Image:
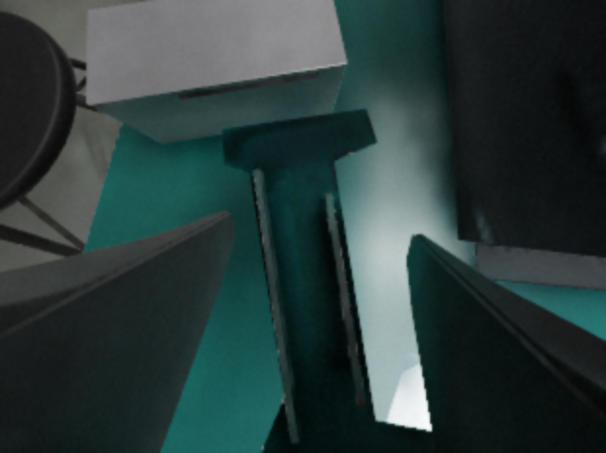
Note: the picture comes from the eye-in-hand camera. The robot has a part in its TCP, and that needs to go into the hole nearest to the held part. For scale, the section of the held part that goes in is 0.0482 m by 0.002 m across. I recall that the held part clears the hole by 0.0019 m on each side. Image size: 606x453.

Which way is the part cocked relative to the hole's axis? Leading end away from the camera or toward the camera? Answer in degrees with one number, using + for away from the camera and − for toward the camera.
6.0
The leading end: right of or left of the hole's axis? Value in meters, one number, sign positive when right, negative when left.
0.0139
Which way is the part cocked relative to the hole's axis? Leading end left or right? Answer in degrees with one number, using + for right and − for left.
0.5
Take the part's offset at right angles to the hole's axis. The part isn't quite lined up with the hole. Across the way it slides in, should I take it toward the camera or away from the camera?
away
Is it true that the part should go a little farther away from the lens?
Yes
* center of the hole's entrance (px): (248, 86)
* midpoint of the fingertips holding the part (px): (315, 233)
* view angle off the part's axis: 70.6°
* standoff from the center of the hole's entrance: 0.0177 m
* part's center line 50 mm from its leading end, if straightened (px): (321, 287)
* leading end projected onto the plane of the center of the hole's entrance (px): (285, 68)
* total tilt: 6.0°
